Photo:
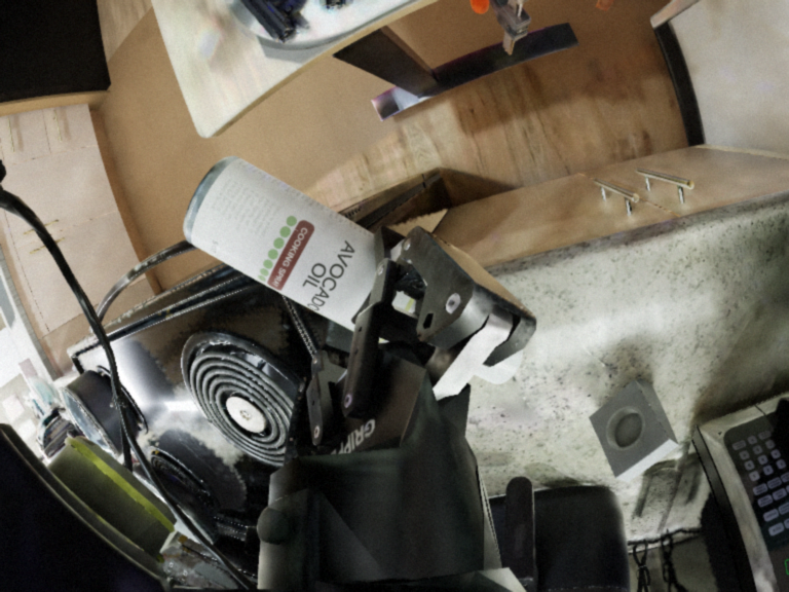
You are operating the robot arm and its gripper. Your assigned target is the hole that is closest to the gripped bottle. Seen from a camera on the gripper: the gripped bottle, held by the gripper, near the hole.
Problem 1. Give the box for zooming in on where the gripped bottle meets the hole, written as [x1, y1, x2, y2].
[350, 230, 690, 570]
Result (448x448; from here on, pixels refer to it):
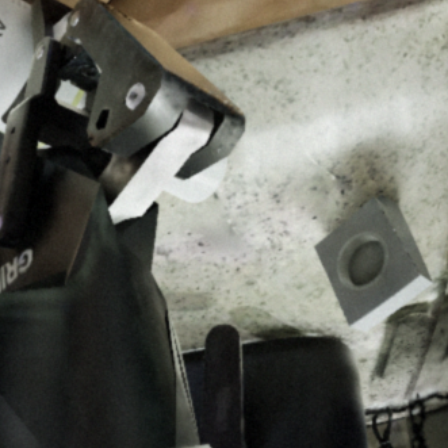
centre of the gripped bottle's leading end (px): (204, 173)
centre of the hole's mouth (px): (361, 260)
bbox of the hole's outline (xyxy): [339, 235, 384, 285]
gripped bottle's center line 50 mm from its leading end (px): (130, 132)
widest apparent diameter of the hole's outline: 53 px
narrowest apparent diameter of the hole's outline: 42 px
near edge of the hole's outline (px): (380, 270)
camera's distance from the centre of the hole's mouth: 35.8 cm
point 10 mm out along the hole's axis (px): (356, 257)
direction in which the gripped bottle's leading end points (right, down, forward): [0.83, 0.47, 0.30]
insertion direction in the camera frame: [0.83, 0.47, 0.30]
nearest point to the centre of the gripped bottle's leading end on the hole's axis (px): (221, 182)
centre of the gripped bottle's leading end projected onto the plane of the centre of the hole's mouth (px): (347, 252)

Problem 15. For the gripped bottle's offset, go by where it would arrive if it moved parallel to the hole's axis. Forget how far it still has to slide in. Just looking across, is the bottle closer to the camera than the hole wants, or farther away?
farther away

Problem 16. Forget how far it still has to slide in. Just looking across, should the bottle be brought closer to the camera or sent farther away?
closer
